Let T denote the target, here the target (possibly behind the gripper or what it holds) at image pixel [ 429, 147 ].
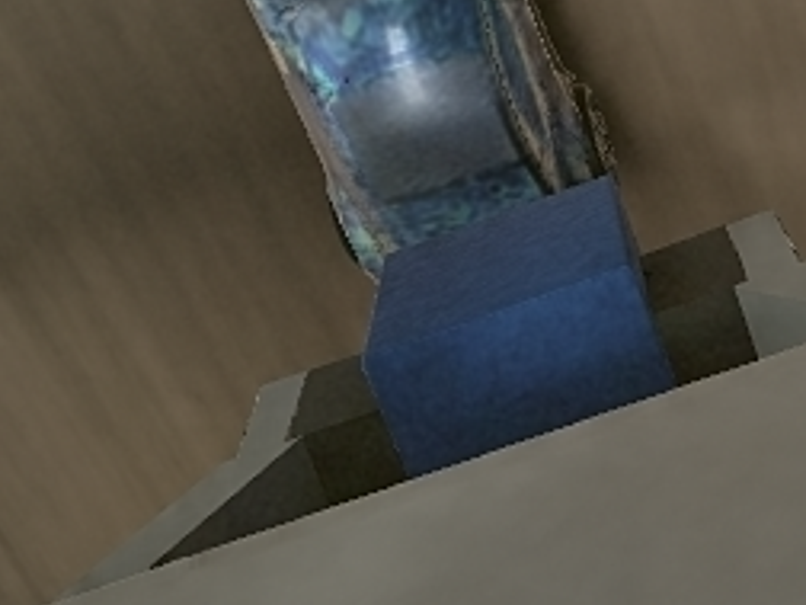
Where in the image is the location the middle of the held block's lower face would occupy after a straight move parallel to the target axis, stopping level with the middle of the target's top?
[535, 235]
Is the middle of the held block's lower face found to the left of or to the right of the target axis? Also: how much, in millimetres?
12.0 mm right
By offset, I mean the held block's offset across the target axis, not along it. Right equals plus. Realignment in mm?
-12.0 mm
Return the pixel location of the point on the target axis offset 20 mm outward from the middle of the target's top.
[420, 252]
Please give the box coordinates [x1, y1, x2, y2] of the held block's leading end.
[381, 171, 690, 464]
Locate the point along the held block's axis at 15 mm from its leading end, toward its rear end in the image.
[541, 386]
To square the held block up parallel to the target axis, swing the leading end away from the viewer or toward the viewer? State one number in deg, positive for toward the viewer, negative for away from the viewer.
+13
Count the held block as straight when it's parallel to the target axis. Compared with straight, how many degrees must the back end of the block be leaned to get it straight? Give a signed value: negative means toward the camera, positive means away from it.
+13°
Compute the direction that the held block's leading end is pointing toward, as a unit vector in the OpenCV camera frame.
[-0.05, -0.18, 0.98]
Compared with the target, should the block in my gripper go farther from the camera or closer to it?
It should go closer to the camera.
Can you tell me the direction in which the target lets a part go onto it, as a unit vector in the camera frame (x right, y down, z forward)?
[-0.05, -0.40, 0.92]
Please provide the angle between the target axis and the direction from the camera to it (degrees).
31
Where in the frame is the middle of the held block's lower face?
[538, 320]
